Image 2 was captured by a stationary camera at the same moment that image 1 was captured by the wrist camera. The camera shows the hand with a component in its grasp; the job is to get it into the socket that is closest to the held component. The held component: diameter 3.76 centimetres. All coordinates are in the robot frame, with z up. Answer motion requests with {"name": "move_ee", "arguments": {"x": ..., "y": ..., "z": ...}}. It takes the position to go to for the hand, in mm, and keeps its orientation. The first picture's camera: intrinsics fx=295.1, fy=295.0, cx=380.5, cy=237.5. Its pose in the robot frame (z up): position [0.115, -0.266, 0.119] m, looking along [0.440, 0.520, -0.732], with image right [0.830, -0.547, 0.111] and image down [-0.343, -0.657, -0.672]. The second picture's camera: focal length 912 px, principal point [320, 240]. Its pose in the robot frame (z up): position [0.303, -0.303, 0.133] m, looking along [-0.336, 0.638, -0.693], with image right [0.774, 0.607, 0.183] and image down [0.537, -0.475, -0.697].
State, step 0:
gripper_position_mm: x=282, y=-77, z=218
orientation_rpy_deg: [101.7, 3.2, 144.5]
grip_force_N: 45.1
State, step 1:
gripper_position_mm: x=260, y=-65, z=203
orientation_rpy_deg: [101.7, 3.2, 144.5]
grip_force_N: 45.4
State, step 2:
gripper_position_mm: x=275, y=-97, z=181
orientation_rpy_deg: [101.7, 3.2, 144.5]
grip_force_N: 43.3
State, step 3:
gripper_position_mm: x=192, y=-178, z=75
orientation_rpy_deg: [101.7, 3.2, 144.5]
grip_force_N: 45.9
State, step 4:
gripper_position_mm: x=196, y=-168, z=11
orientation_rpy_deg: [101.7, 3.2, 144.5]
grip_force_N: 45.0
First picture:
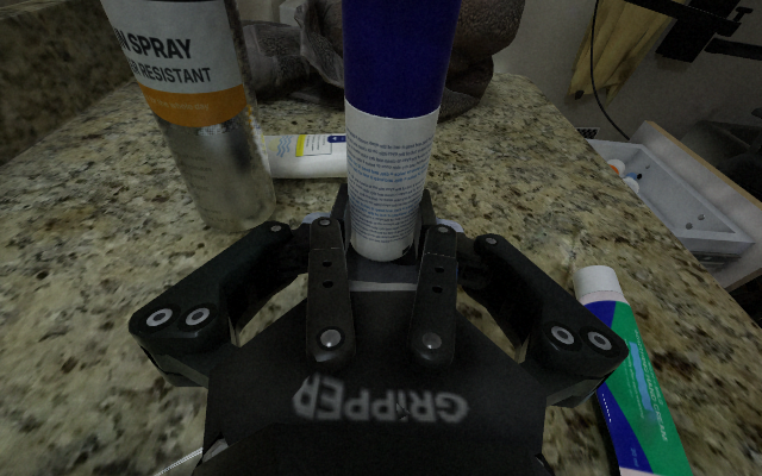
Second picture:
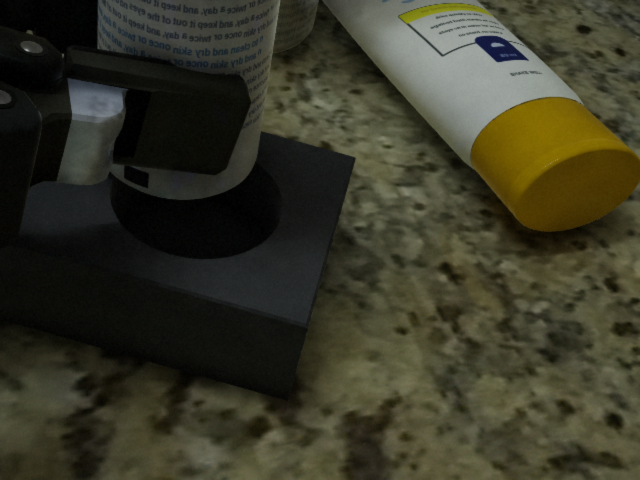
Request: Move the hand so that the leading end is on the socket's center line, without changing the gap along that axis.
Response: {"name": "move_ee", "arguments": {"x": 208, "y": -174, "z": 11}}
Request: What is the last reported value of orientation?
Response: [101.7, 3.2, 144.5]
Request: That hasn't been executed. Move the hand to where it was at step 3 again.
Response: {"name": "move_ee", "arguments": {"x": 192, "y": -178, "z": 75}}
